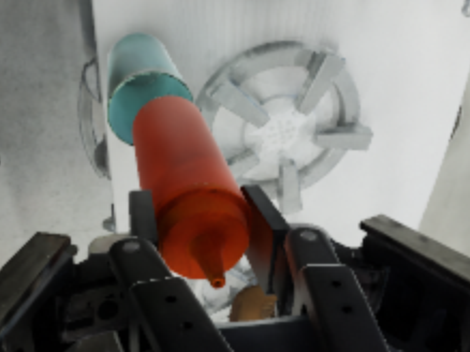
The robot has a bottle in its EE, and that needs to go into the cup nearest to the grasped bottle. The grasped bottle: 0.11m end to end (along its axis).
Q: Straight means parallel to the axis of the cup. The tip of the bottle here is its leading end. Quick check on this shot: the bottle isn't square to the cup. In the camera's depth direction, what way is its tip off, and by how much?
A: Away from the camera, 9°
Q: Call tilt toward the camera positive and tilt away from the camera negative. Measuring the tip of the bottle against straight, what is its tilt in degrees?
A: -9°
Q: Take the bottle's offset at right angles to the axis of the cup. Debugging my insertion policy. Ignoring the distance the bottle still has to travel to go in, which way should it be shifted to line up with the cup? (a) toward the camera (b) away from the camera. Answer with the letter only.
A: b
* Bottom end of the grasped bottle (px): x=168, y=129
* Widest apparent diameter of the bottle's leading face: 73 px
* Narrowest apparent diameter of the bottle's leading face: 66 px
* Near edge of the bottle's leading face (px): x=159, y=96
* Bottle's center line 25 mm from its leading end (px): x=175, y=152
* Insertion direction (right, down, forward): [-0.09, -0.58, 0.81]
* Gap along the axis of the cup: 34.0 mm
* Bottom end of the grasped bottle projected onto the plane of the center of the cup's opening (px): x=158, y=94
